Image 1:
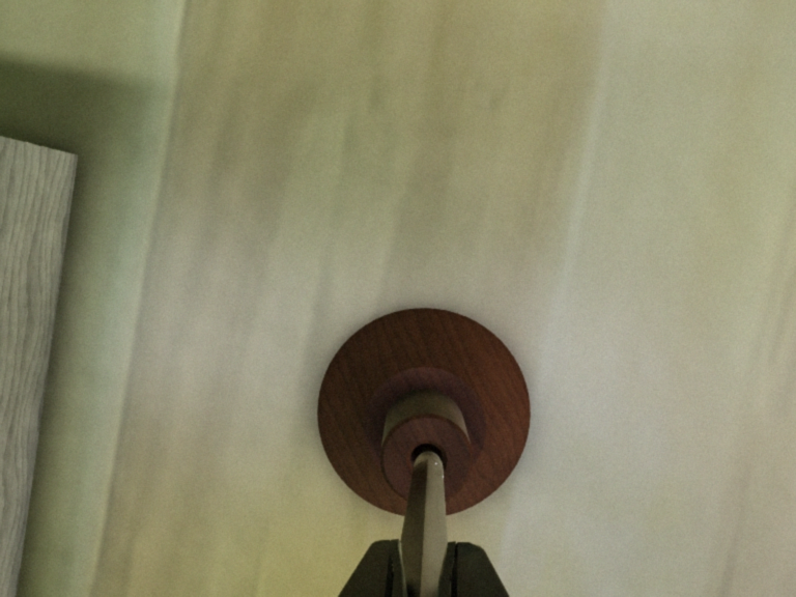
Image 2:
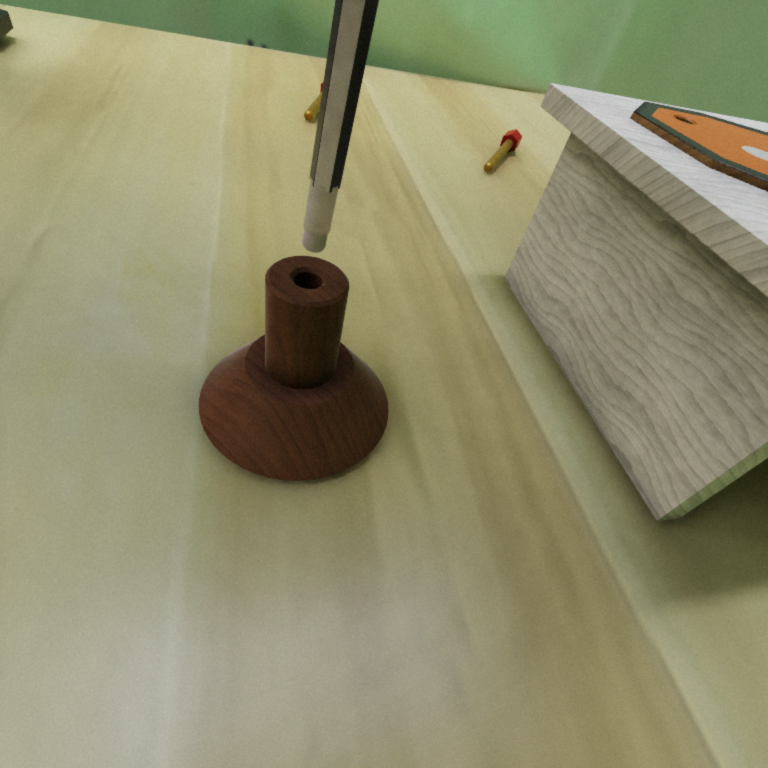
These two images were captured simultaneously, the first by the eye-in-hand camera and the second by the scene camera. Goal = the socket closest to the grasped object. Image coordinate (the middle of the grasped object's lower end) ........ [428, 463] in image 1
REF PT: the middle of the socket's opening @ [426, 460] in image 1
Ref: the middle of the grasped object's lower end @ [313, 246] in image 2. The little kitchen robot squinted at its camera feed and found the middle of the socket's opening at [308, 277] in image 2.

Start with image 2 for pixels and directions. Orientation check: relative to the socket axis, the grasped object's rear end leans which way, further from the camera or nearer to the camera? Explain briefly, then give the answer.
If it were straight, the grasped object would be seen about 59° from end-on
It's seen about 52° from end-on
Its rear end leans 59 - 52 = 7° nearer to the camera, so its leading end points further from the camera
So: Nearer
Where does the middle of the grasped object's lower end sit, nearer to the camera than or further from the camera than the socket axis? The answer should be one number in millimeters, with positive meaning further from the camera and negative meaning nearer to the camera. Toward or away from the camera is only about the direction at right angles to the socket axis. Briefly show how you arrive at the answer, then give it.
Image 2: leading end at [313, 246], socket at [308, 277]
Image 1: leading end at [428, 463], socket at [426, 460]
Let g be the gap along the axis, d the offset away from image 2's camera, and s the offset to the right in image 2
s ≈ 0.7 mm
In image 2 it looks 8.9 mm out along the axis: 0.82 g + 0.57 d = 8.9
In image 1 it looks 0.8 mm out along the axis: 0.27 g + 0.89 d - 0.37 s = 0.8
Solving: g = 12.7 mm, d = -2.7 mm
So: -2.7
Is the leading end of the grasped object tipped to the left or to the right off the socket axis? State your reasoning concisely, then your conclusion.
Leading end at [313, 246]
50 mm back along its center line: [348, 46]
If it were straight, that would be at [332, 33]
The difference has a component of 17.1 px to the right
At about 5.0 px/mm, that's 17.1 / 5.0 = 3.4 mm
Its rear end leans asin(3.4 / 50) = 4° that way, so its leading end points to the left
So: Left
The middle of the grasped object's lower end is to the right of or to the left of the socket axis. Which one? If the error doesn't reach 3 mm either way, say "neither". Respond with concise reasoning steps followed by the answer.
Leading end at [313, 246], socket at [308, 277]
Gap along the axis ≈ 12.7 mm
Pushed straight in, it lands at [310, 283]
Its miss has a component of 2.3 px to the right
Scale that way ≈ 3.29 px/mm
Offset = 2.3 / 3.29 = 0.7 mm
So: neither
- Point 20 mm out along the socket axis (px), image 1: [428, 482]
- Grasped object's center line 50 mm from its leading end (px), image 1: [426, 500]
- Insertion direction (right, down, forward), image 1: [0.02, -0.08, 1.00]
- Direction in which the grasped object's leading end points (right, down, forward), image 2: [-0.26, 0.57, 0.78]
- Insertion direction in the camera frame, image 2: [-0.19, 0.67, 0.72]
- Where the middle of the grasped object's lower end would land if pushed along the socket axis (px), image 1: [427, 450]
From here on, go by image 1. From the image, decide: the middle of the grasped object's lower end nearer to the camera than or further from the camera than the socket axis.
Nearer
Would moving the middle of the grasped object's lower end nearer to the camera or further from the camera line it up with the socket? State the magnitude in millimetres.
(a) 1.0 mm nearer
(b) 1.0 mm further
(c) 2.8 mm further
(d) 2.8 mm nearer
c
